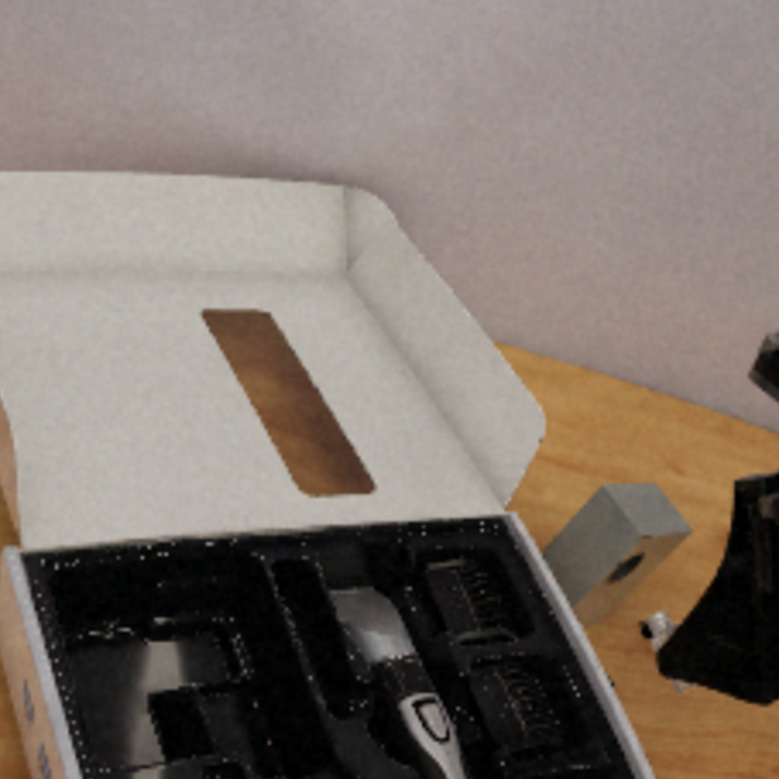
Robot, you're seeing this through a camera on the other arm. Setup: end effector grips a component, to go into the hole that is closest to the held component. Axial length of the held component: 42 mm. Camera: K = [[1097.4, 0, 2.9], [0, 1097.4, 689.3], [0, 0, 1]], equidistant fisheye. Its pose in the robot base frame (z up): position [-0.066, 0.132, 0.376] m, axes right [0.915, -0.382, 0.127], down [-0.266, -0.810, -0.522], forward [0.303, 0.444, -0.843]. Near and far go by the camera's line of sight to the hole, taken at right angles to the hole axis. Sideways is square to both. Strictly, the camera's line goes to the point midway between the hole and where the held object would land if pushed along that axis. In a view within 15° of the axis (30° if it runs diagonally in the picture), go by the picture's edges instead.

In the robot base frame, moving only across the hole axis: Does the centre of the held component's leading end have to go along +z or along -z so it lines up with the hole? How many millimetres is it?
Hard to tell from this view: somewhere between 9.0 mm -z and 1.0 mm +z. I'd look again from closer, or from another side.
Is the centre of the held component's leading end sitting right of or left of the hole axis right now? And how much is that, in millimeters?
Left, 1.5 mm
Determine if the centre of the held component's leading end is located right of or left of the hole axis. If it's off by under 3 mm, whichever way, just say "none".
none
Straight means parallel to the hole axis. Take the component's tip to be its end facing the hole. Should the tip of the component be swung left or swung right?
It should be swung left.
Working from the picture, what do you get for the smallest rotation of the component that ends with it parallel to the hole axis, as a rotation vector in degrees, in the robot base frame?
[-7, 0, -1]
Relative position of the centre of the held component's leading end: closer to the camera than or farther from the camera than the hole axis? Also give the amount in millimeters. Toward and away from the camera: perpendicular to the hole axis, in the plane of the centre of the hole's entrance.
Hard to tell from this view: probably between 36.0 mm closer and 6.0 mm closer. I'd look again from closer, or from another side.
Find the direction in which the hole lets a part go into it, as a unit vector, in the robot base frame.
[0.00, 1.00, 0.00]
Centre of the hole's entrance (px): (625, 568)
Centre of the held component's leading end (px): (654, 615)
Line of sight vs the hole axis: 75 deg
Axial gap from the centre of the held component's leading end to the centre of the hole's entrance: 31.7 mm
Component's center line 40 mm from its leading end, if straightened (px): (698, 678)
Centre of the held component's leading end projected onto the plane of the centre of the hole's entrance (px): (620, 566)
